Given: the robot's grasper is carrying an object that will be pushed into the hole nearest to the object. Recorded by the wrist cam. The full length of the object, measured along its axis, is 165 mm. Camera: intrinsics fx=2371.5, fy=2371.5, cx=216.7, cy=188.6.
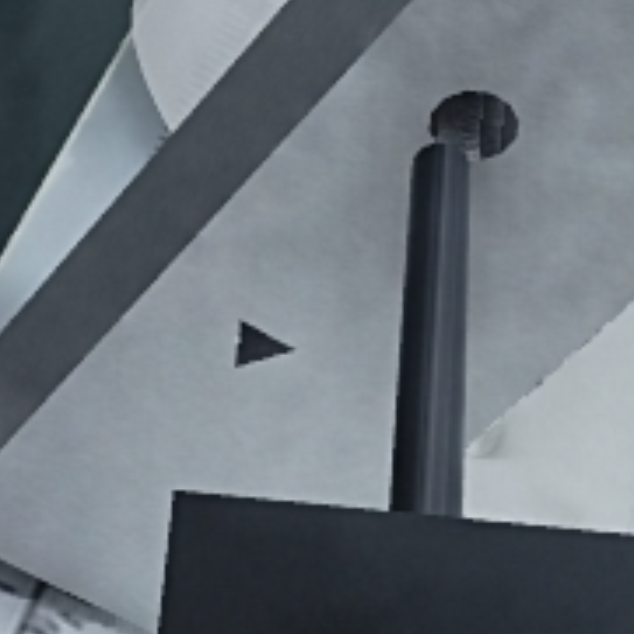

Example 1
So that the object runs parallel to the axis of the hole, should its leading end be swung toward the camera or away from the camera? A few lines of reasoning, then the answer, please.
If it were straight, the object would be seen about 41° from end-on
It's seen about 29° from end-on
Its tail end leans 41 - 29 = 12° toward the camera, so its leading end points away from the camera
Final answer: Toward

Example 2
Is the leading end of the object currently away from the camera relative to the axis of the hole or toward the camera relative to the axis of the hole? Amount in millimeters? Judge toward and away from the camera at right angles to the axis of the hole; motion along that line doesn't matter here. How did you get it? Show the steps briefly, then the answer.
Leading end at (440, 168), hole at (473, 126)
Gap along the axis ≈ 7.6 mm
Pushed straight in, it lands at (443, 127)
Its miss has a component of 2.7 px away from the camera
Scale that way ≈ 6.38 px/mm
Offset = 2.7 / 6.38 = 0.4 mm
Final answer: Away, 0.4 mm

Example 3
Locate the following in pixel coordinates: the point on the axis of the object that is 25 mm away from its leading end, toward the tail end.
(436, 280)

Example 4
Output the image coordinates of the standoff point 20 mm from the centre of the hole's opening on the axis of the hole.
(468, 237)

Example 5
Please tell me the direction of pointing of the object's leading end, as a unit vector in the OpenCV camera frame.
[0.10, -0.50, 0.86]

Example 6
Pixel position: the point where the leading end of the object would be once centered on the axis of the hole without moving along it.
(471, 166)

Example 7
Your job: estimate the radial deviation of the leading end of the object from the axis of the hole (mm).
3.7 mm
